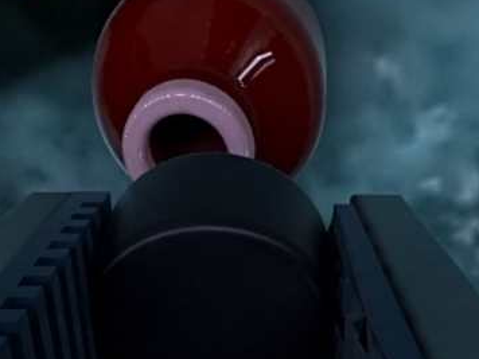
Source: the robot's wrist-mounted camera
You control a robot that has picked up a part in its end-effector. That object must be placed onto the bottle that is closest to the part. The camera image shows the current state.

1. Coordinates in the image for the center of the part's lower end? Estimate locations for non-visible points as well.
[217, 256]
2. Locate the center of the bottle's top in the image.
[185, 159]
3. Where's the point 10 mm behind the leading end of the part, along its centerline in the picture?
[212, 308]
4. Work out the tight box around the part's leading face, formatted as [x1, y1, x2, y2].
[106, 150, 328, 340]
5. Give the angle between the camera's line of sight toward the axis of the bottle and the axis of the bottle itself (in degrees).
26
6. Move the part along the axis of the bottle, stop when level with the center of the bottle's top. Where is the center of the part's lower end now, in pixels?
[247, 136]
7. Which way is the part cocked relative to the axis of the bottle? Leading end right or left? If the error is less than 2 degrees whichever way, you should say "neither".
Left
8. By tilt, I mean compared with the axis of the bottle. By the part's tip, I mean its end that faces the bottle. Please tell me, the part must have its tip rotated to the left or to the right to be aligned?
To the right.
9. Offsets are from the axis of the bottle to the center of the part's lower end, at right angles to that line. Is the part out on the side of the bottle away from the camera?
No
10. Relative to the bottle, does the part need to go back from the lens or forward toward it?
Back from the lens, 7.4 mm.
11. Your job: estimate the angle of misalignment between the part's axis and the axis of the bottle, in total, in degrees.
5
